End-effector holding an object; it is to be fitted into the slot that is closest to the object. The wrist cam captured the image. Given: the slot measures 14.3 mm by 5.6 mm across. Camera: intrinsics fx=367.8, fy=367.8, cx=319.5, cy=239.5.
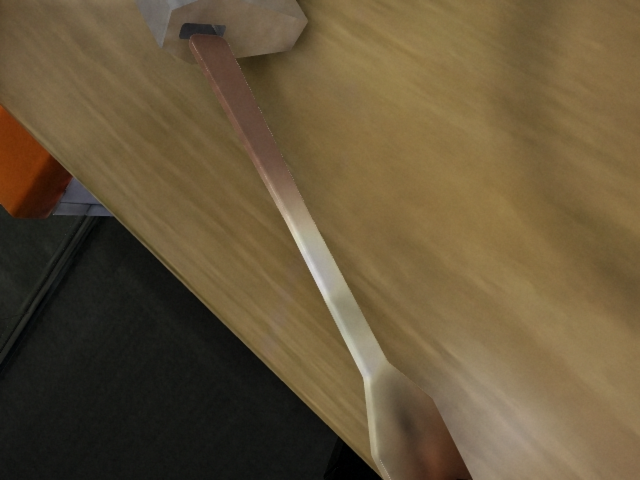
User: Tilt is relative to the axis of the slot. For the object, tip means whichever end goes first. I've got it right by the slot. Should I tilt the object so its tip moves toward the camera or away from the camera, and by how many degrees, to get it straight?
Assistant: Tip toward the camera, 2°
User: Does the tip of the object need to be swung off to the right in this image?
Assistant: No.
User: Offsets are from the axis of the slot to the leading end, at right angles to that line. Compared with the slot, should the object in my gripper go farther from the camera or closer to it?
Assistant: It should go farther from the camera.
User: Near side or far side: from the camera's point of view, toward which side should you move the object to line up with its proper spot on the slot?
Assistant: Far side
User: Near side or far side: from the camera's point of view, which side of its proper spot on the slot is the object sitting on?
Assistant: Near side
